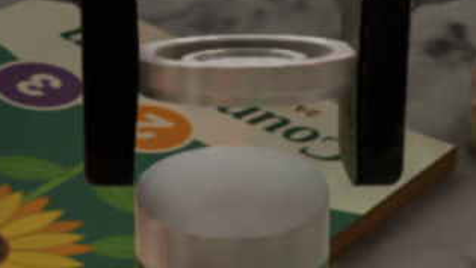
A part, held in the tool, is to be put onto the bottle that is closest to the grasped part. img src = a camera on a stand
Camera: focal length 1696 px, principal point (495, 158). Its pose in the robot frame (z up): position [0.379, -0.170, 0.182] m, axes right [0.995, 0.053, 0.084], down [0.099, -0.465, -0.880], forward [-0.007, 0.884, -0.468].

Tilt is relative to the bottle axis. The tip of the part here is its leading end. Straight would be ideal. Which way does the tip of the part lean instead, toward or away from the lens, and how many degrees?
Toward the lens, 16°

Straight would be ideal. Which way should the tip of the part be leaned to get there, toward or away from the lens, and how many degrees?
Away from the lens, 16°

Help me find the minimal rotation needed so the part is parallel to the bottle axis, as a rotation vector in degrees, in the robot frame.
[16, 5, 0]

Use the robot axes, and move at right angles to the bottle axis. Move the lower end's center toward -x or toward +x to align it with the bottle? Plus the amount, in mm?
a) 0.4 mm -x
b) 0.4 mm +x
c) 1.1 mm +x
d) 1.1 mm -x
d

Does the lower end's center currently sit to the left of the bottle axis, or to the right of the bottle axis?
Right

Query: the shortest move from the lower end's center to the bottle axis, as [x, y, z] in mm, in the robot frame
[-1.1, -2.7, 0.0]

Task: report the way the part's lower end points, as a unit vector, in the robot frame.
[0.08, -0.27, -0.96]

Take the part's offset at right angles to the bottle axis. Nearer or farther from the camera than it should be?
farther
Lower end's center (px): (245, 89)
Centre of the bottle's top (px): (233, 189)
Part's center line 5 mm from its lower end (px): (245, 55)
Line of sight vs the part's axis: 80°
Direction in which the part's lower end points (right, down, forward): [-0.01, 0.98, 0.21]
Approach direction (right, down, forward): [-0.08, 0.88, 0.47]
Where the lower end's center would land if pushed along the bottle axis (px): (244, 181)
